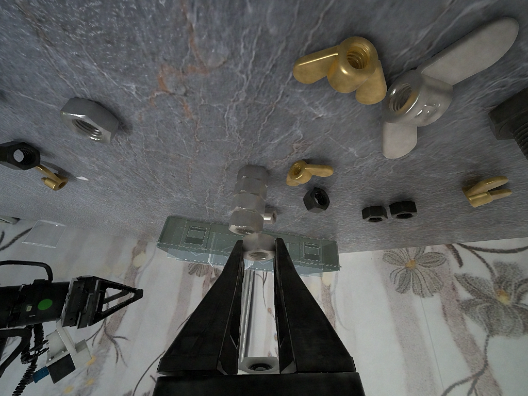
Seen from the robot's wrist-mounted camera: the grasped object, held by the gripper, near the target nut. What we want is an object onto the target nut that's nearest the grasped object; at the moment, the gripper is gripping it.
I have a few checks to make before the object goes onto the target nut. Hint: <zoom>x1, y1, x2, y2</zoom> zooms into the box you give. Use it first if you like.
<zoom>190, 170, 300, 280</zoom>
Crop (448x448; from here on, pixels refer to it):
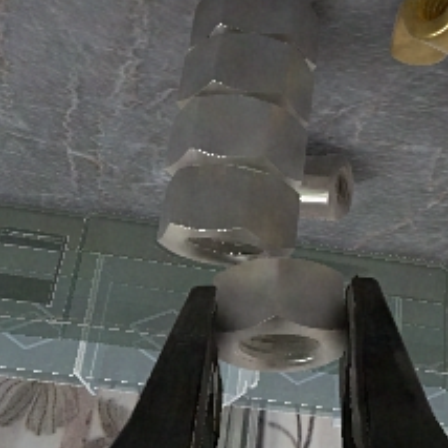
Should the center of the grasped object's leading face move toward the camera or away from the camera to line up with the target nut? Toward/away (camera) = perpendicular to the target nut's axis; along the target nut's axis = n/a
Toward
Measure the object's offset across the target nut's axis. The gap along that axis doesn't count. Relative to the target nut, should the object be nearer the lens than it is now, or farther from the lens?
Nearer
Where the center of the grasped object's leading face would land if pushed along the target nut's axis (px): (281, 264)
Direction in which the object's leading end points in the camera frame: [-0.02, -0.80, 0.60]
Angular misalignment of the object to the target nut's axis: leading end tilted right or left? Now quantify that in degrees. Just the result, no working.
Left, 5.7 deg
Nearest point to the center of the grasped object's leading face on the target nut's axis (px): (221, 271)
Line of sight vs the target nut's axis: 75.7 deg
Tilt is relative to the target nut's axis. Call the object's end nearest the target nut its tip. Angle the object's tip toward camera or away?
toward
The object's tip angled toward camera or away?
away
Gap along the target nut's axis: 3.6 mm
